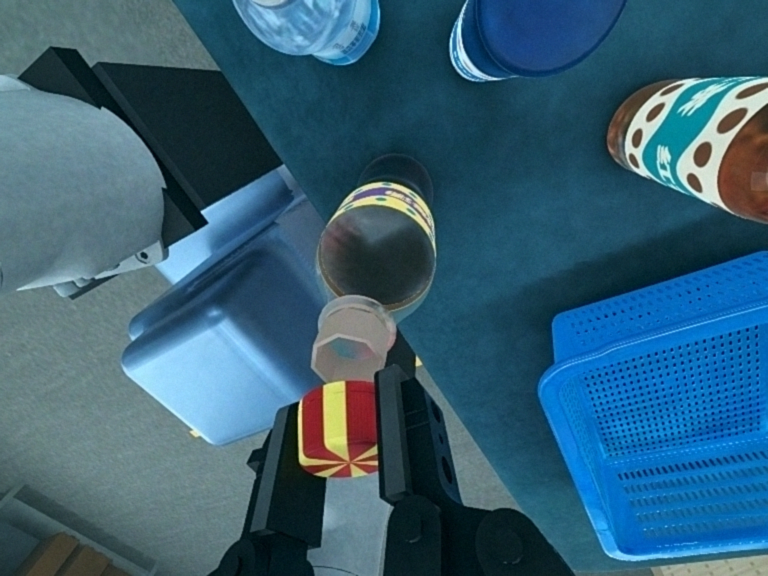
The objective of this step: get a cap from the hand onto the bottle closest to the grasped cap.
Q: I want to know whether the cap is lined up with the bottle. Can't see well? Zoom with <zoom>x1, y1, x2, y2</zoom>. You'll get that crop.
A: <zoom>230, 250, 470, 490</zoom>
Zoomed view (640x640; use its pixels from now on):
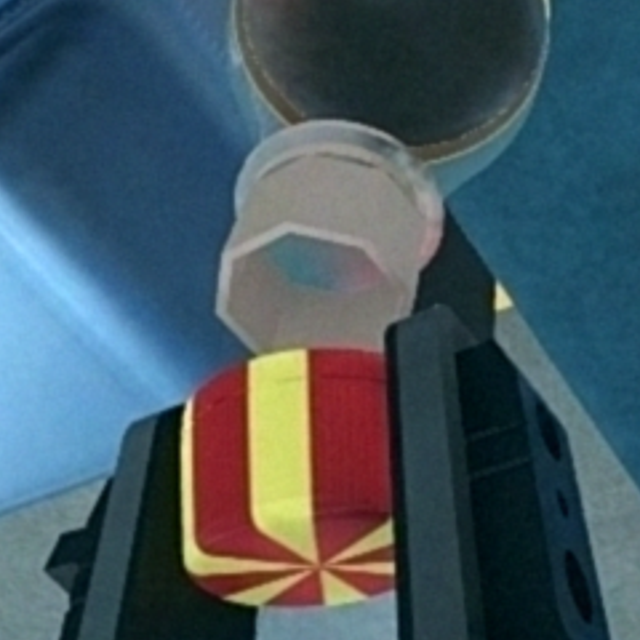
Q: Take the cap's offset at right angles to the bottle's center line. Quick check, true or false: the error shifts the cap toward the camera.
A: False
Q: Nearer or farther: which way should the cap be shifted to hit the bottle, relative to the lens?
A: Nearer
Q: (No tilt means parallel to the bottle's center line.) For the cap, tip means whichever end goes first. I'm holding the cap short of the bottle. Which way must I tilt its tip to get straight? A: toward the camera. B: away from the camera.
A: B
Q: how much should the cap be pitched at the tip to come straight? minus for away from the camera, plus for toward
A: -11°
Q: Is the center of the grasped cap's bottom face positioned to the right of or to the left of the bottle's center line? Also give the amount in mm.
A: 3.6 mm right
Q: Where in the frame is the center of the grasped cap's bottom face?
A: [314, 414]
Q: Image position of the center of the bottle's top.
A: [313, 304]
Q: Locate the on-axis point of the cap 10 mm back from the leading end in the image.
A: [317, 494]
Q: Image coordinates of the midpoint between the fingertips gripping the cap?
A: [319, 443]
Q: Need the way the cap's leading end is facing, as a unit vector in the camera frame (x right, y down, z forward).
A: [-0.10, -0.70, 0.71]
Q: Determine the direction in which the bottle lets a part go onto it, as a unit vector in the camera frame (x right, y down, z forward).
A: [0.10, -0.50, 0.86]
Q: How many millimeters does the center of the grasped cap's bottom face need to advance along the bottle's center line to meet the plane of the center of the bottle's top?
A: 7.9 mm
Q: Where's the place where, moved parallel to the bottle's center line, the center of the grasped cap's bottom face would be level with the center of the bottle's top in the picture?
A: [326, 366]
